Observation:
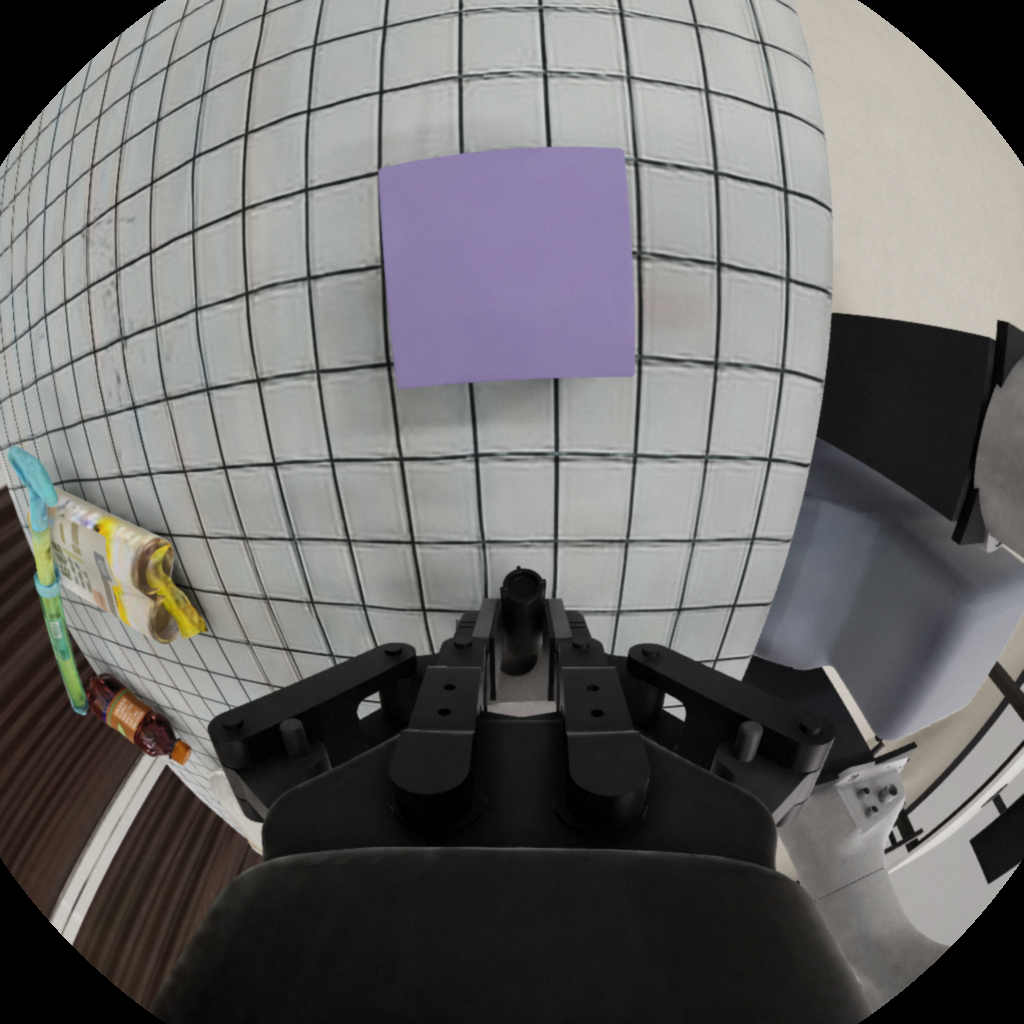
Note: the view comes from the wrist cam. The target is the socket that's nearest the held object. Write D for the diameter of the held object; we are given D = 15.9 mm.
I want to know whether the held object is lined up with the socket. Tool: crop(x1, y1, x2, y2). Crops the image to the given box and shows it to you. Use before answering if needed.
crop(440, 580, 600, 740)
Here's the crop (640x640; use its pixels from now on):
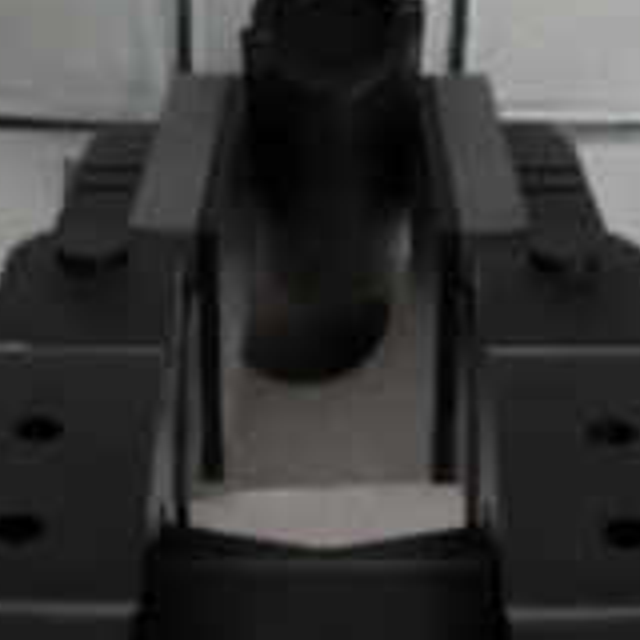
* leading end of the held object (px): [332, 239]
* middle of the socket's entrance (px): [304, 304]
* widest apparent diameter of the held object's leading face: 155 px
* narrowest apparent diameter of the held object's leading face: 137 px
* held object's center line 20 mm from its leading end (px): [332, 146]
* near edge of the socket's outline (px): [318, 383]
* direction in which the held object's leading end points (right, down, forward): [0.02, 0.68, 0.73]
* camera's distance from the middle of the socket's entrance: 18.8 cm
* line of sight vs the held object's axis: 26 degrees
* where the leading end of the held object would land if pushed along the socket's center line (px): [339, 287]
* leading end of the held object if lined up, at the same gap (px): [295, 257]

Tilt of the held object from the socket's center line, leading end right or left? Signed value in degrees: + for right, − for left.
-4

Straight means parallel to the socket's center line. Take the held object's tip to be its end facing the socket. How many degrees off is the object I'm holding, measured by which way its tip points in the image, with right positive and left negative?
-4°

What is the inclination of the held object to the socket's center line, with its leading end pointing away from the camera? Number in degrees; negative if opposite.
0

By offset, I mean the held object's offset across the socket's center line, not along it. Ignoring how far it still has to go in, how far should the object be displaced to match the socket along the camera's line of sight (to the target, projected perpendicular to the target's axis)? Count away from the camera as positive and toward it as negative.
-1.3 mm

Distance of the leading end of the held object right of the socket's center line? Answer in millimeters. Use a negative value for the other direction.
4.1

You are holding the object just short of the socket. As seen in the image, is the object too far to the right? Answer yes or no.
Yes
